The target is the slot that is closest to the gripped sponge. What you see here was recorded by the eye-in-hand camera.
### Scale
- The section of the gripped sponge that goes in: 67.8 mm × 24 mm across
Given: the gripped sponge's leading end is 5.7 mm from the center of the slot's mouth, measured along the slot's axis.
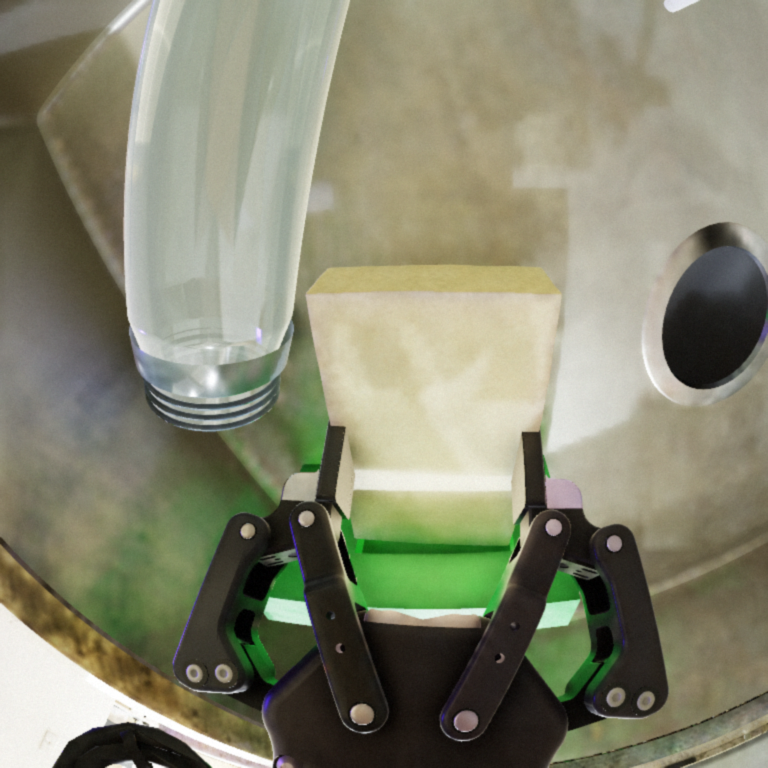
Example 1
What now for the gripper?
Tilt the gripped sponge's tail end 3.8 degrees left and 3.9 degrees to the far side, pivoting on its leading end. Then guide it straight in.
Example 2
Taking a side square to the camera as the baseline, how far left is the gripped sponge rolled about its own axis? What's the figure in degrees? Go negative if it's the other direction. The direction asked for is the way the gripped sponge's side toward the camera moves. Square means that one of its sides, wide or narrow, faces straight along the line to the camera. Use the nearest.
1.3
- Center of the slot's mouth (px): x=434, y=530
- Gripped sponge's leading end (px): x=432, y=523
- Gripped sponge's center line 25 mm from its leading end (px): x=434, y=486
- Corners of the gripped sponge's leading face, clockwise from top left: x=363, y=499, x=505, y=504, x=509, y=546, x=354, y=539
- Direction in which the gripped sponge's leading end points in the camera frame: [0.07, 0.83, 0.55]
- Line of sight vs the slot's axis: 39.3 degrees
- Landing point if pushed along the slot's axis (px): x=433, y=531
